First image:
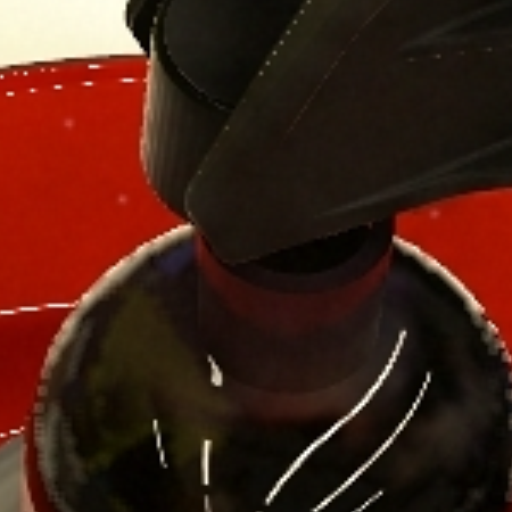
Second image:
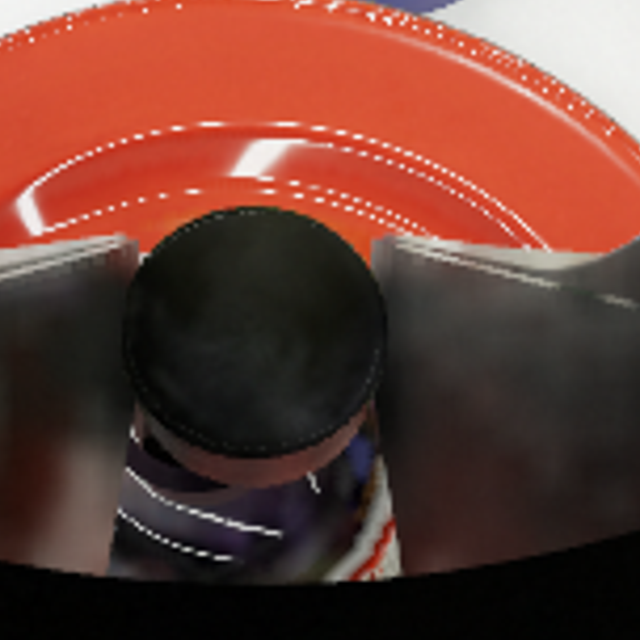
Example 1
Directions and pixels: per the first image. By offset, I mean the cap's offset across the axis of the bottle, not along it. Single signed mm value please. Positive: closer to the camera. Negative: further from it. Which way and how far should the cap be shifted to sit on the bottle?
5.9
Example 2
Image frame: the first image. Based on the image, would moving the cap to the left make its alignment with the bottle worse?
Yes
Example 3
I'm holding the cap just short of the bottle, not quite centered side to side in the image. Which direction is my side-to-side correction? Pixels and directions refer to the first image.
Rightward.
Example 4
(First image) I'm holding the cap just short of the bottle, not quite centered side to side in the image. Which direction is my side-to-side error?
Leftward.
